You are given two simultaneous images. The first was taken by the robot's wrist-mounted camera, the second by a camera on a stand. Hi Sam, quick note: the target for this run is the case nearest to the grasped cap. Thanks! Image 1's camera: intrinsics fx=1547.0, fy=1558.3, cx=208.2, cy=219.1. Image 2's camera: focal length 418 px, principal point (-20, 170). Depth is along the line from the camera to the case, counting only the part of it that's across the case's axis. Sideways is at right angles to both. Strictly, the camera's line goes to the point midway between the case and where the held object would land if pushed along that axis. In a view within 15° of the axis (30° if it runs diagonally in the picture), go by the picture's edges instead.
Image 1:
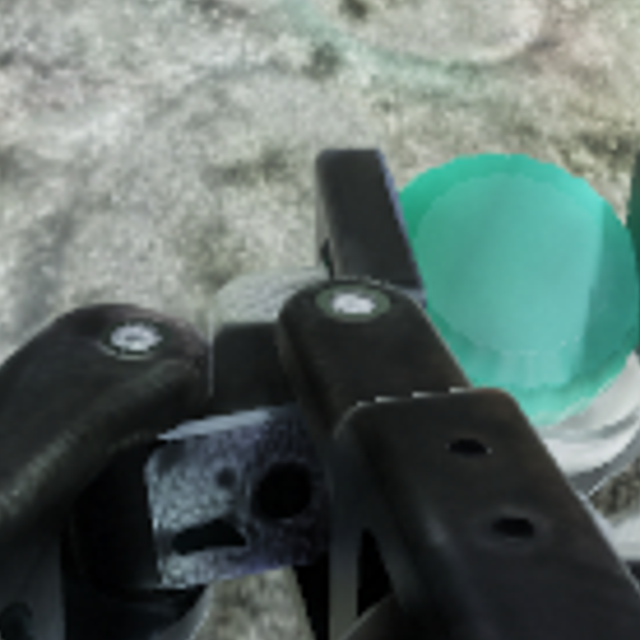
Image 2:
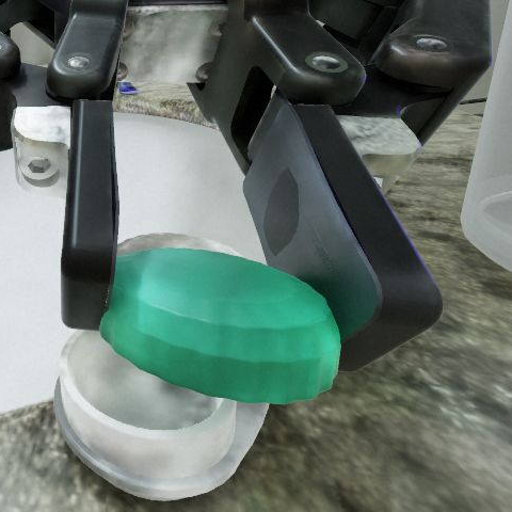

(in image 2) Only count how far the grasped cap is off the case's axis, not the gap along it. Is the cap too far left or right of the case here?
right
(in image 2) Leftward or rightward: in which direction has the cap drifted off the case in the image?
Rightward
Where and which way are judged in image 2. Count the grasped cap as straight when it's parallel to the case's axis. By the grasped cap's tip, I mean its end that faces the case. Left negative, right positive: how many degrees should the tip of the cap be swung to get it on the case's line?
3°
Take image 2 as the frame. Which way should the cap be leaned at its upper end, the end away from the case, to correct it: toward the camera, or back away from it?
Toward the camera
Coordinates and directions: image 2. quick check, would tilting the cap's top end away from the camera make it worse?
yes
